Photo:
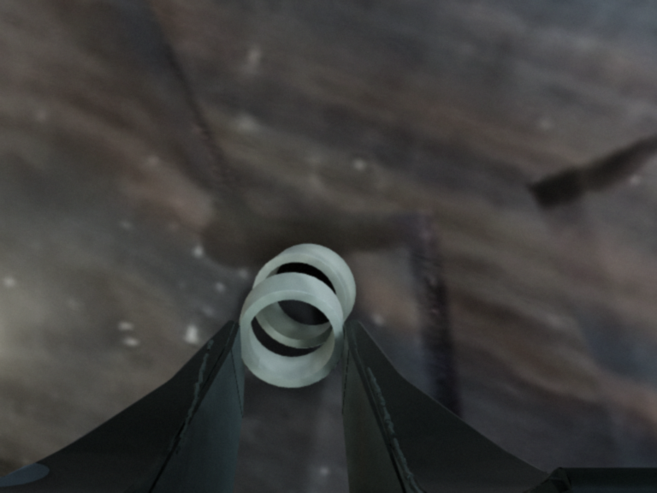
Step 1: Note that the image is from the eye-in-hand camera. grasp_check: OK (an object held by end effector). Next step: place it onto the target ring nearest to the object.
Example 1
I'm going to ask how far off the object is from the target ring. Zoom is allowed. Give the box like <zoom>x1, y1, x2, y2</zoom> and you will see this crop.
<zoom>190, 220, 380, 410</zoom>
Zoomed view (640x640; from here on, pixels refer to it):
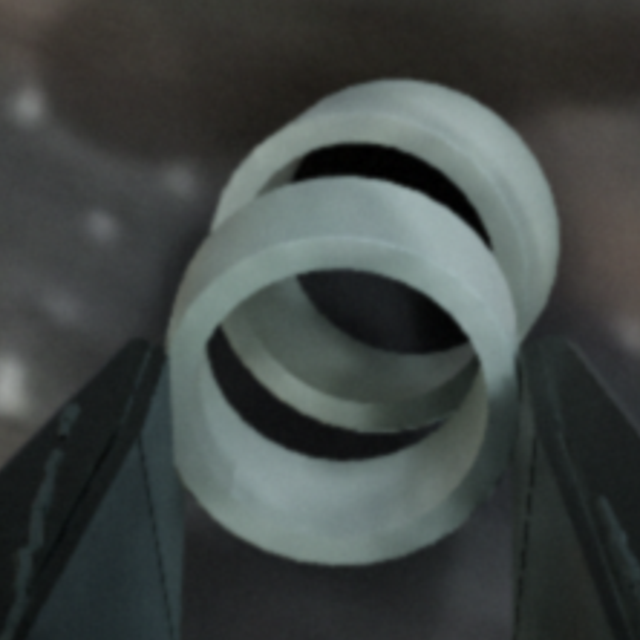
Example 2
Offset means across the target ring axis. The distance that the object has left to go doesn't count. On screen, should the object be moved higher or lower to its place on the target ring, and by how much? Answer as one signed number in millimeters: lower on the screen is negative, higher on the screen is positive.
+2.5 mm
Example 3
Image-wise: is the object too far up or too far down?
Too far down
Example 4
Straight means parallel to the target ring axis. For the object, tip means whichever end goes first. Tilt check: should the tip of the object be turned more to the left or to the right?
right
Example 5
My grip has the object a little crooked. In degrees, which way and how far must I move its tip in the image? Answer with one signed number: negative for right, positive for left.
-14°
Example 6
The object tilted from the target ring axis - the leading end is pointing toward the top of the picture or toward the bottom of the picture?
Up
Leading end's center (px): (344, 335)
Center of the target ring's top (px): (364, 274)
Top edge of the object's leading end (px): (342, 174)
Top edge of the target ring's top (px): (363, 109)
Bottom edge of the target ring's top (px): (366, 435)
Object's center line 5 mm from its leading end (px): (342, 370)
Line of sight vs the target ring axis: 22°
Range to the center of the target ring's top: 15.5 cm
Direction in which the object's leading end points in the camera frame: [-0.02, -0.32, 0.95]
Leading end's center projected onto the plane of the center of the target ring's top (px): (366, 312)
